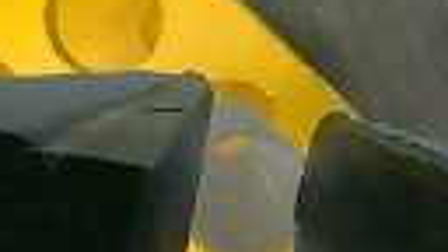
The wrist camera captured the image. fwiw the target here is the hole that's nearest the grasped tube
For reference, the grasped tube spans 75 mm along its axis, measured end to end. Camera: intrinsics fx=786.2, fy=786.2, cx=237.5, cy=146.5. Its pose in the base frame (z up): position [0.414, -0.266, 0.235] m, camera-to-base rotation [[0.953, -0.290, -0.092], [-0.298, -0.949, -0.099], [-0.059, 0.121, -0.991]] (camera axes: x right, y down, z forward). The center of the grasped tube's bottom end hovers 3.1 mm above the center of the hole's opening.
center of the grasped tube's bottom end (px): (227, 129)
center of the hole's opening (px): (229, 138)
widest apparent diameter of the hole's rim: 118 px
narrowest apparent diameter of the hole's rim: 116 px
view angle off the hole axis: 7.5°
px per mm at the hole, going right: 5.4
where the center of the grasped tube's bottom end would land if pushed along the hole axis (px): (228, 128)
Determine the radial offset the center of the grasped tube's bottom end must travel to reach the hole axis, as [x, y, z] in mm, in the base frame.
[-0.4, -1.9, 0.0]
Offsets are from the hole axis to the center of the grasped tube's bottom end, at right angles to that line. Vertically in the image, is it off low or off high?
High
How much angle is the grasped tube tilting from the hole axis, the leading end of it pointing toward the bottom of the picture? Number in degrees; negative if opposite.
1.3
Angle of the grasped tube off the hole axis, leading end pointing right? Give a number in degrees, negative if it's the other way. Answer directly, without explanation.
-5.5
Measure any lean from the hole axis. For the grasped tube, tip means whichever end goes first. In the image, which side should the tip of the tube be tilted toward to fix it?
Right
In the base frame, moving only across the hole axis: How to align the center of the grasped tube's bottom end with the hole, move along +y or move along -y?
-y
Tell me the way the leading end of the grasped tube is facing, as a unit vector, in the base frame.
[-0.10, 0.01, -1.00]
